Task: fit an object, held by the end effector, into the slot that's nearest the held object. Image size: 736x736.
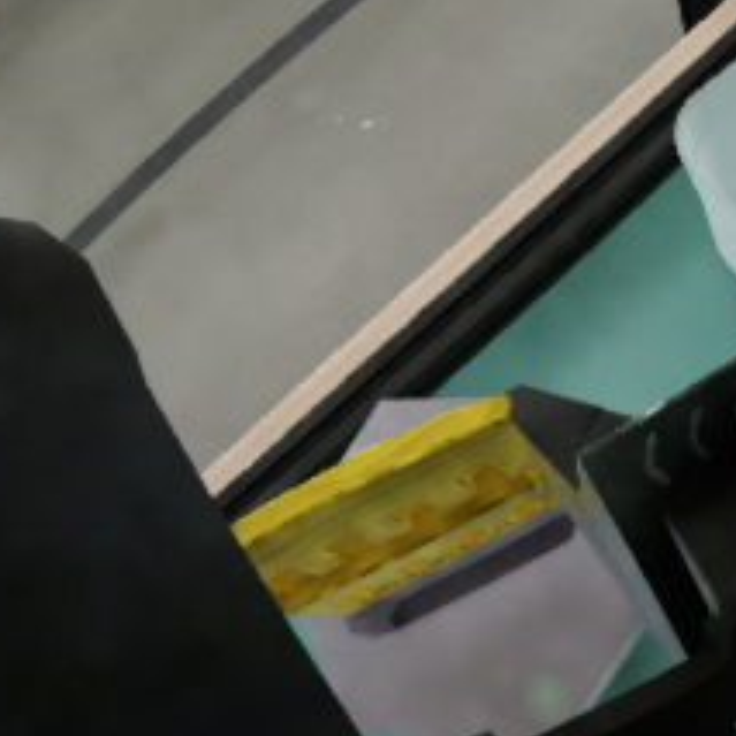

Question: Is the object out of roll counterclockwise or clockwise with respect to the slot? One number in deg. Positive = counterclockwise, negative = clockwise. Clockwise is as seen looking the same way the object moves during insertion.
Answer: 0

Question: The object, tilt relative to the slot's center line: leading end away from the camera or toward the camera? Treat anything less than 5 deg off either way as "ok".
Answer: ok

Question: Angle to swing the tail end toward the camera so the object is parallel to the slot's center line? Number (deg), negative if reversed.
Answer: -1

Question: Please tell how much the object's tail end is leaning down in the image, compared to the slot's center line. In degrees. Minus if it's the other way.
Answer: 0

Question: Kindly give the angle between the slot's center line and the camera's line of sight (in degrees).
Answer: 17 deg

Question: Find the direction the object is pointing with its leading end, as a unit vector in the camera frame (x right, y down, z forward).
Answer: [0.39, 0.31, 0.87]

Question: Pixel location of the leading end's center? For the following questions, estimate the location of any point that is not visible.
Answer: x=456, y=551

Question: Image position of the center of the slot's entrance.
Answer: x=458, y=569

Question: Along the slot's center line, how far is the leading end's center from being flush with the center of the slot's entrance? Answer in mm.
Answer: Unclear from this far: about 6 to 31 mm. A closer look would help.

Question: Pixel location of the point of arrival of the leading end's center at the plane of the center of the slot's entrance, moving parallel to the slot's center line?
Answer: x=470, y=556

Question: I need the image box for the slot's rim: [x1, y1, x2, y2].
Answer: [345, 492, 578, 640]

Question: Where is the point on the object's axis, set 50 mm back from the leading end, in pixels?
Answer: x=393, y=528

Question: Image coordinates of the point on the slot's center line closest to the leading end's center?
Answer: x=443, y=565

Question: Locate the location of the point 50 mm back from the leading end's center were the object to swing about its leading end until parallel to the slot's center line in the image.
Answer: x=387, y=528

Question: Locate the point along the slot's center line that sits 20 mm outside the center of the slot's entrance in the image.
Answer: x=437, y=563

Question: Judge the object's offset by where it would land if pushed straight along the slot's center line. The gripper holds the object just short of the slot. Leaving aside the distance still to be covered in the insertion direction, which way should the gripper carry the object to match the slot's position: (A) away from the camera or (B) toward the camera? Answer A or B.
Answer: A

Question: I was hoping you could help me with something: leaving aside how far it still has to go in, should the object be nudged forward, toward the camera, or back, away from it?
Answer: back

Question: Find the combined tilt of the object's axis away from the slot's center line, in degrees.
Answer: 1 deg
